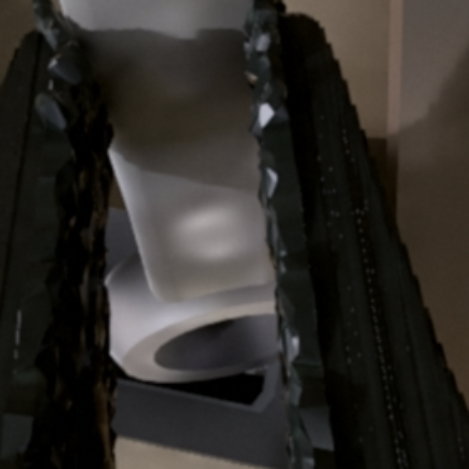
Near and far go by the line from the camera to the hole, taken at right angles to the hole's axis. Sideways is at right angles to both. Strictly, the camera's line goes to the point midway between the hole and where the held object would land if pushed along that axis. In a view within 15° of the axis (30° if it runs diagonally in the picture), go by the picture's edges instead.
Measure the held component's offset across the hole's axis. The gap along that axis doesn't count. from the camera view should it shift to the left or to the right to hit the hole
to the left
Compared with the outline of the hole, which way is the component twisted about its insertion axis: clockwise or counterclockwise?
It's twisted counterclockwise.
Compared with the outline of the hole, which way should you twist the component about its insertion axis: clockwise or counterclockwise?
Twist it clockwise.
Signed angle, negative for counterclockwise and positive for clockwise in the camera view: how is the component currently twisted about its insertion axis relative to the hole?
-24°
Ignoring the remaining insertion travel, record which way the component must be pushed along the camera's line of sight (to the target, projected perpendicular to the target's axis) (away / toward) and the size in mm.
Away, 4 mm
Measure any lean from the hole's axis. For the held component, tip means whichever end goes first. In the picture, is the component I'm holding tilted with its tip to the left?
Yes
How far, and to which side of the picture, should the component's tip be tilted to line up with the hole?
3° to the right
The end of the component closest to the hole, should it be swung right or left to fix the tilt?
It should be swung right.
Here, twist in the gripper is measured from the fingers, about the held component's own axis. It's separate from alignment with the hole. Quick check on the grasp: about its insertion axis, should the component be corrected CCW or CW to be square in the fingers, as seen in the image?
CW
